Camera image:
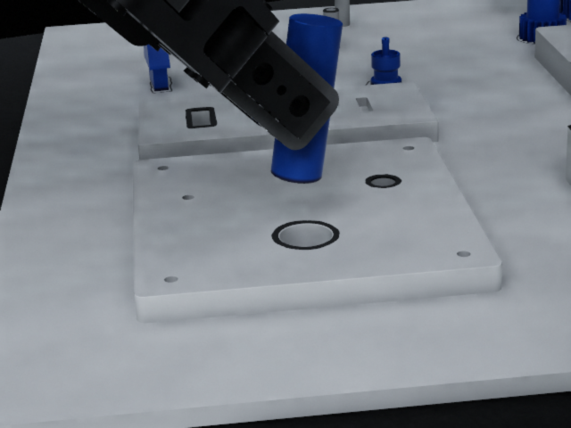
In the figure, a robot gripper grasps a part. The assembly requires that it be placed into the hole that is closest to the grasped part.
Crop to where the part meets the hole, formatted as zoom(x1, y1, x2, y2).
zoom(170, 0, 490, 320)
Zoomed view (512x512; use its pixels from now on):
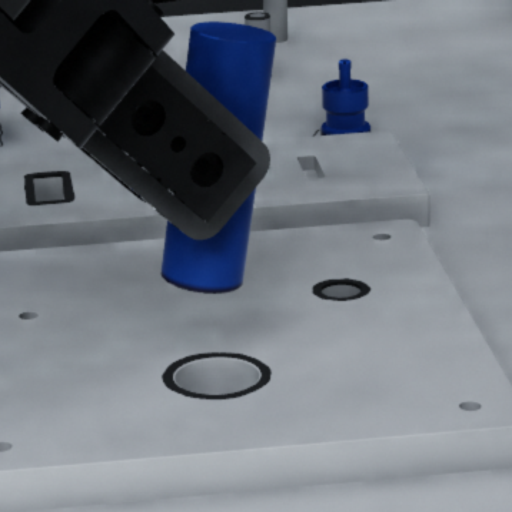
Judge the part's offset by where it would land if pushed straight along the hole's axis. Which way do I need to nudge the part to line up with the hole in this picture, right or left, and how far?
Right, 2.2 mm
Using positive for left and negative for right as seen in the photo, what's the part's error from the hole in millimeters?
+2.2 mm
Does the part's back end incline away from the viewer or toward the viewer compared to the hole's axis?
away
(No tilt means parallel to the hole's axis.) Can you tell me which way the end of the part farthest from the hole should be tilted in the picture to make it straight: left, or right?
Left
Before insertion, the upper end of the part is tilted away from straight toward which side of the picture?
Right
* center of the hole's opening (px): (216, 375)
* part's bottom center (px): (201, 280)
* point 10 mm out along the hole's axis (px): (215, 329)
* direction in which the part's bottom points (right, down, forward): [-0.12, 0.93, 0.35]
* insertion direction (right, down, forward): [0.05, 0.91, 0.41]
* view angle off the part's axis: 71°
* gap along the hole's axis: 0.0208 m
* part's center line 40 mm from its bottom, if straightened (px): (192, 81)
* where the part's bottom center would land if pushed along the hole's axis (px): (206, 377)
